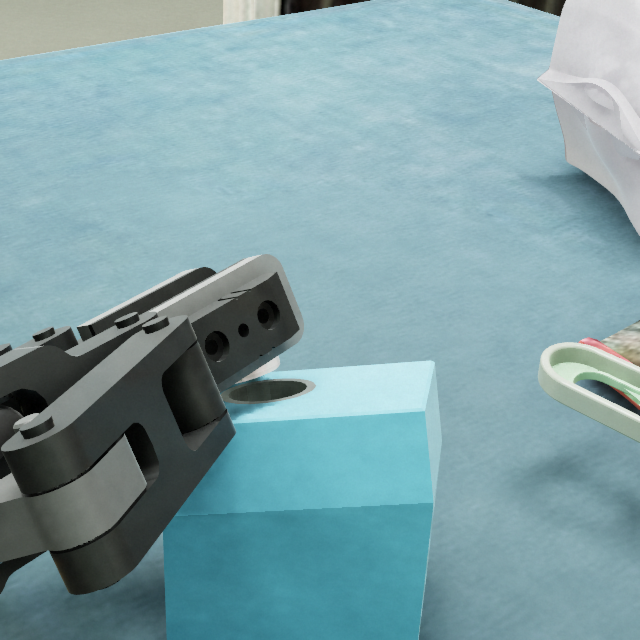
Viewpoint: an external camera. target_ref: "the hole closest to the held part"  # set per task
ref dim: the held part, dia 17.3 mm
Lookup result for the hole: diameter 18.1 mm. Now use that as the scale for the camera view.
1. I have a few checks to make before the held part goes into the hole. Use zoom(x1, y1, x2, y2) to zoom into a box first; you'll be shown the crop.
zoom(140, 290, 380, 530)
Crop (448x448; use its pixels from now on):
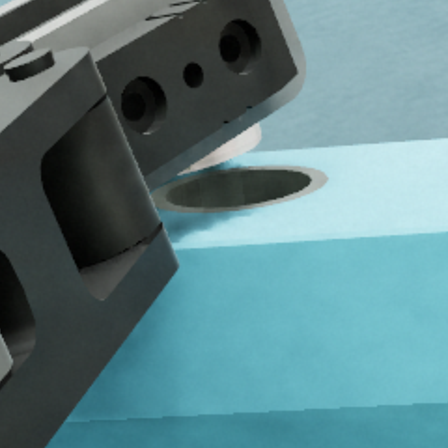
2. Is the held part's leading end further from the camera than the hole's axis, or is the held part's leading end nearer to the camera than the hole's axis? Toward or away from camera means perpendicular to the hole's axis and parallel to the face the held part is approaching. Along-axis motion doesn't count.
further
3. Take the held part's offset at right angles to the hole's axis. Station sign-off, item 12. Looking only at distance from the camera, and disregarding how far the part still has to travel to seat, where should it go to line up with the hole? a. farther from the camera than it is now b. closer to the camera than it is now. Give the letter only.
b
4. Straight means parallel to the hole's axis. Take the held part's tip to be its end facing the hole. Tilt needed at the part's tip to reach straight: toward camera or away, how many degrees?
Away, 3°
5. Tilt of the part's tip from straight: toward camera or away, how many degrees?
Toward, 3°
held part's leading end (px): (197, 160)
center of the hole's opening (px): (238, 188)
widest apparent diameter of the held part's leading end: 138 px
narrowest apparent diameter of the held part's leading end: 22 px
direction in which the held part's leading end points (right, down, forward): [0.26, 0.96, 0.13]
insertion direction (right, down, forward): [0.11, 0.98, 0.18]
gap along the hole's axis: 0.003 m
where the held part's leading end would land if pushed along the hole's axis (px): (199, 181)
